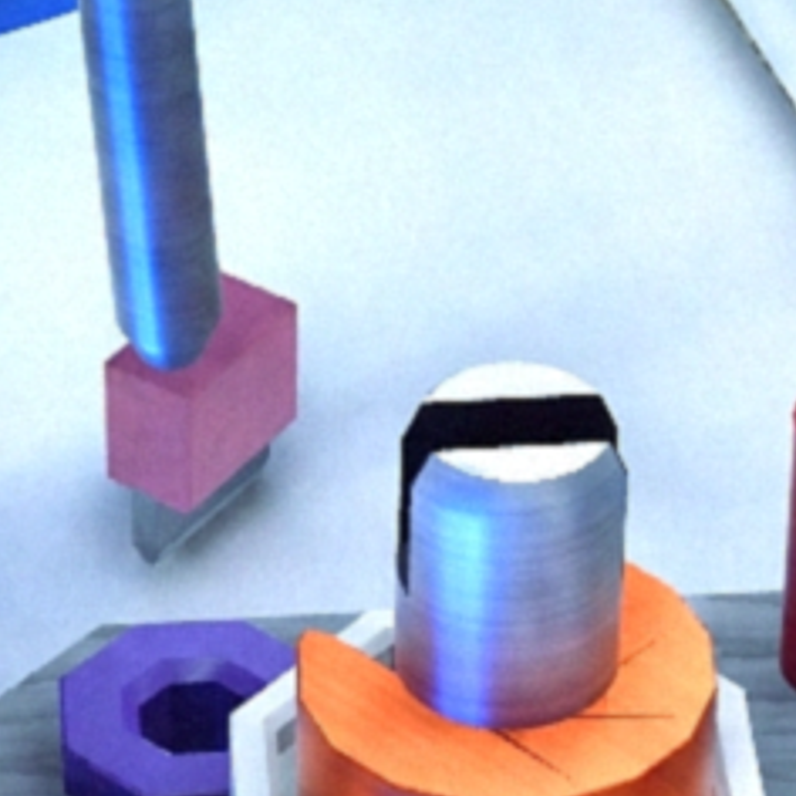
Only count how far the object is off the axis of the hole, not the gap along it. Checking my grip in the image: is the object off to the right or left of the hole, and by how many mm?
Left, 0.9 mm
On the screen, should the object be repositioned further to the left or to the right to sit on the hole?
It should be repositioned further to the right.
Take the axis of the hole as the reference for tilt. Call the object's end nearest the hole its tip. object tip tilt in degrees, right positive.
4
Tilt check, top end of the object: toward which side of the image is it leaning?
Left
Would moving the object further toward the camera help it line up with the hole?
Yes
